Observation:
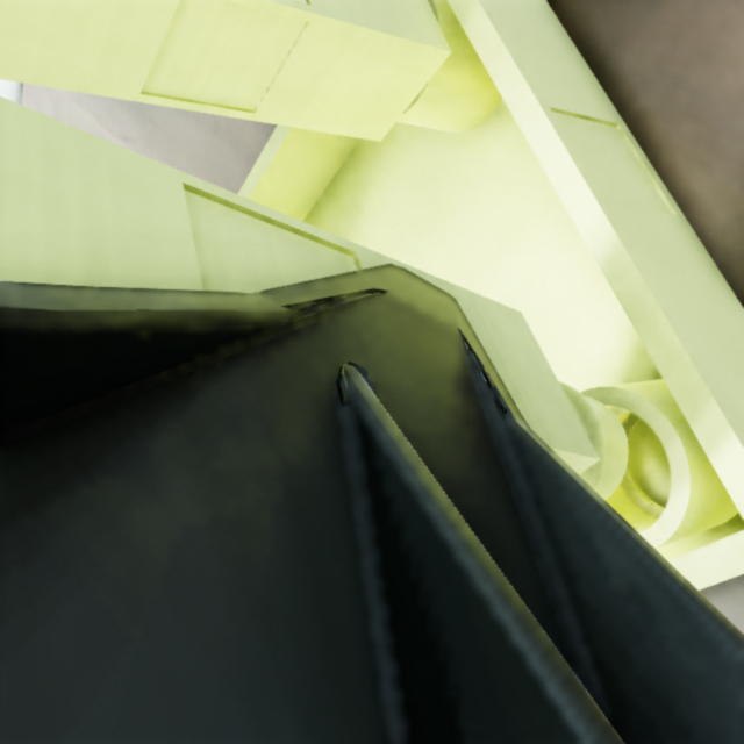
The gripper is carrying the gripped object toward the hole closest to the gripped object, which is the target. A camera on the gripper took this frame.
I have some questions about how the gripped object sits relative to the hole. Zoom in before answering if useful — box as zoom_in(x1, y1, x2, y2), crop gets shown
zoom_in(434, 300, 744, 610)
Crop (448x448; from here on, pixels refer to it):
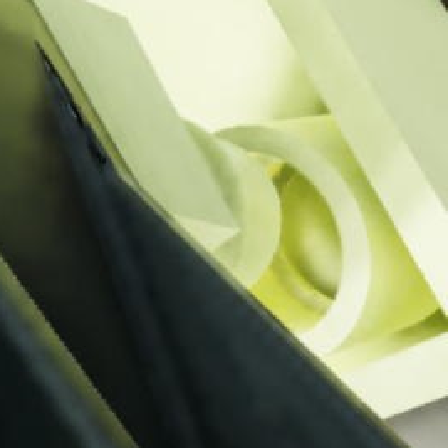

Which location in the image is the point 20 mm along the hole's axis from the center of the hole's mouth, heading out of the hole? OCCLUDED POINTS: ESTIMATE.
(156, 270)

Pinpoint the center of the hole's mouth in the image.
(254, 246)

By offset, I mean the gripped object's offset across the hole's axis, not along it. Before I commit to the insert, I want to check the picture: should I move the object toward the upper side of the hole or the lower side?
Move it toward the lower side in the picture.

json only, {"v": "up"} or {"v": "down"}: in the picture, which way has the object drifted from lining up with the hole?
{"v": "up"}

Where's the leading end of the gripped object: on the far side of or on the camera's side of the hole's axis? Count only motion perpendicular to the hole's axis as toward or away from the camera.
Far side

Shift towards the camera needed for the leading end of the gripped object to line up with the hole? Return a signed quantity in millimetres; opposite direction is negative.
+1

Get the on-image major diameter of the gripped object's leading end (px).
160

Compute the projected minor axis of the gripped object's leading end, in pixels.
134

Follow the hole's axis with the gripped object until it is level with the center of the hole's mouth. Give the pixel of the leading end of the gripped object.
(238, 218)

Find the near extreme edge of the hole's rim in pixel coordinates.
(338, 228)

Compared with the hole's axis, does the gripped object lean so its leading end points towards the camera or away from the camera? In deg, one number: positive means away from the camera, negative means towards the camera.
+5.7

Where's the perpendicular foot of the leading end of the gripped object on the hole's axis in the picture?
(230, 252)

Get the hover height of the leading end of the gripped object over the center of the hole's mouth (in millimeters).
5

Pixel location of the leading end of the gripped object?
(213, 223)

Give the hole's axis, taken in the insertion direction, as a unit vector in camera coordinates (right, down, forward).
[0.79, -0.06, 0.62]

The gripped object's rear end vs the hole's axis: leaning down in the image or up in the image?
Up
